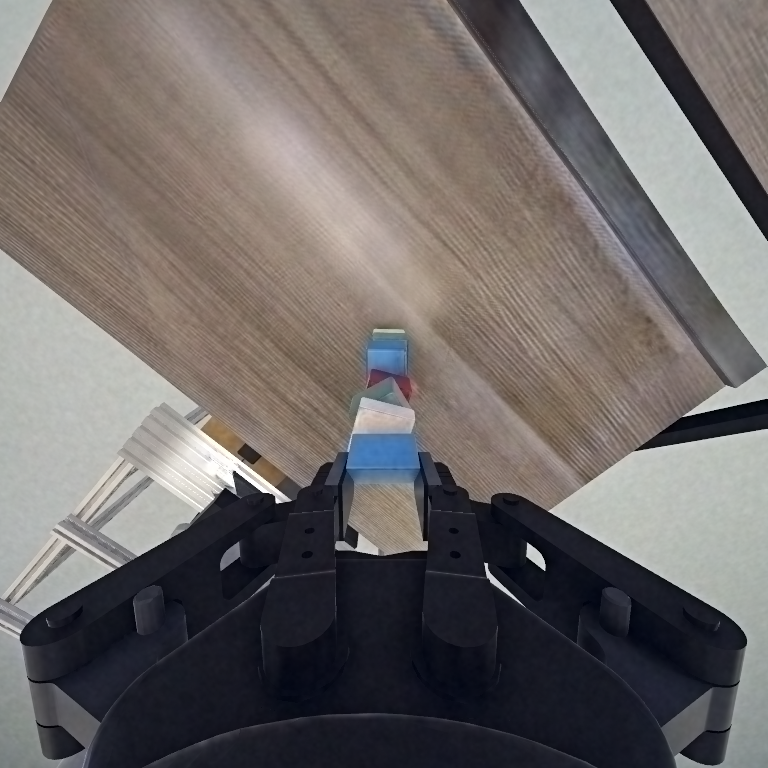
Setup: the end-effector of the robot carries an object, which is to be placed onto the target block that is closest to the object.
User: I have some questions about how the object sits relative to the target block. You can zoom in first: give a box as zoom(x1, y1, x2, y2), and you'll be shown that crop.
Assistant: zoom(320, 350, 490, 520)
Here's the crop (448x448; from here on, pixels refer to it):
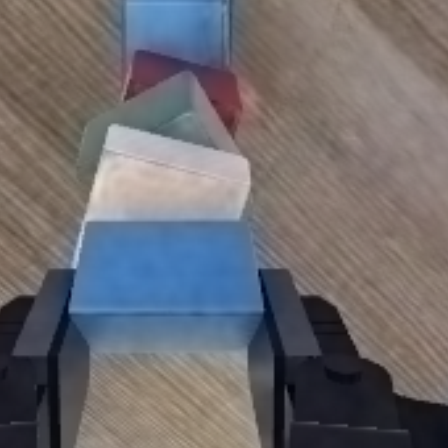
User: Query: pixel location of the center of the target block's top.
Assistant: [159, 229]
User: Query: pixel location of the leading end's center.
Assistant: [168, 284]
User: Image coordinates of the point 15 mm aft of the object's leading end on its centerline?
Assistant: [168, 332]
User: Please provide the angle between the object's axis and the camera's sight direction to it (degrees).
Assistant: 32
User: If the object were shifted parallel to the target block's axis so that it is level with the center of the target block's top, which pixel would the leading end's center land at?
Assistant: [169, 239]
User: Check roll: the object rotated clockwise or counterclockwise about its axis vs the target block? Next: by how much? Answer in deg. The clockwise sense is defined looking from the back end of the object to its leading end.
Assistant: 16 degrees counterclockwise
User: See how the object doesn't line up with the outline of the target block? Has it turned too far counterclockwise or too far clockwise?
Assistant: counterclockwise
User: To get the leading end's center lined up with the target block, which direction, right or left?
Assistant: left
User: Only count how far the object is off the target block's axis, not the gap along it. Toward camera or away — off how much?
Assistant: 2.1 mm away from the camera.
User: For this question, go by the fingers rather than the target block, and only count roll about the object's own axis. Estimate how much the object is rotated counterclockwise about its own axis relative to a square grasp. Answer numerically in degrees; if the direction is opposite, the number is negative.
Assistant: 0
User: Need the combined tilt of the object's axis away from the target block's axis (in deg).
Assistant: 1
